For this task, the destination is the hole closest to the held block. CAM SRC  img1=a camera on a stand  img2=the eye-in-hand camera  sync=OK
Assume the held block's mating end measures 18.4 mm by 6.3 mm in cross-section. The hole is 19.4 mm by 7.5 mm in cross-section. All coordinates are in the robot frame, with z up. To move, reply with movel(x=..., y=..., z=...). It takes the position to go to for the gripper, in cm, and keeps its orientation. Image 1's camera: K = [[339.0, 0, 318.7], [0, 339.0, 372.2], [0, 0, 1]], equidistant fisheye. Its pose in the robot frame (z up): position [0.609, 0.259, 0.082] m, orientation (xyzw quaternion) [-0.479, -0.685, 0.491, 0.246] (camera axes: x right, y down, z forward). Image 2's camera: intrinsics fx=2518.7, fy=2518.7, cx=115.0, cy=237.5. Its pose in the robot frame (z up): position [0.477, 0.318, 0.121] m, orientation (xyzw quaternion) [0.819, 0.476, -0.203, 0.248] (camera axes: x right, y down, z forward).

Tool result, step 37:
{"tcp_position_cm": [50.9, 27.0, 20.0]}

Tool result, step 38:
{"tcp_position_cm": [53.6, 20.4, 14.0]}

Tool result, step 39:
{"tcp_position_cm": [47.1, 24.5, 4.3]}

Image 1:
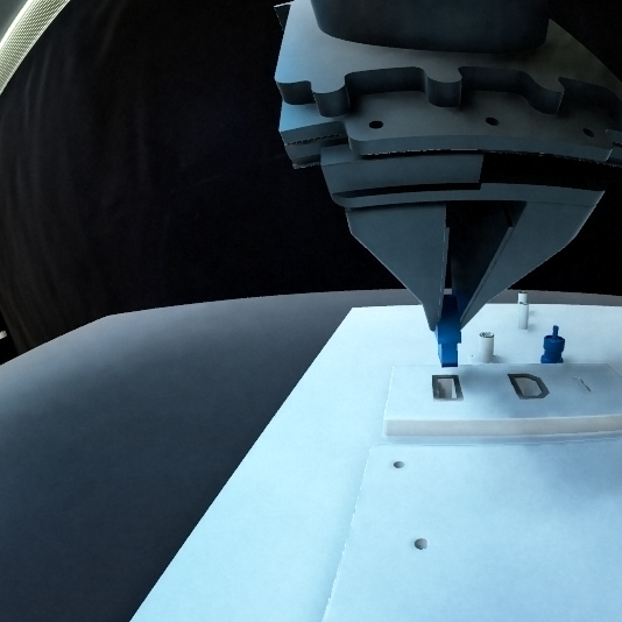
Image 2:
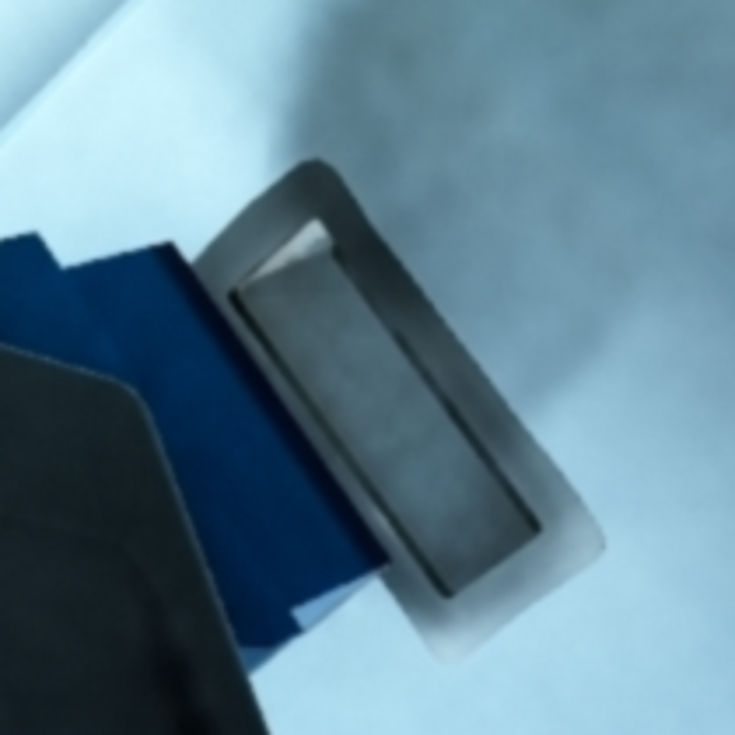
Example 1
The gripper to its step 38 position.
movel(x=53.6, y=20.4, z=14.0)
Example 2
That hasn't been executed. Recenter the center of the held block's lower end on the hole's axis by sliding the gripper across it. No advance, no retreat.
movel(x=47.3, y=24.5, z=4.3)
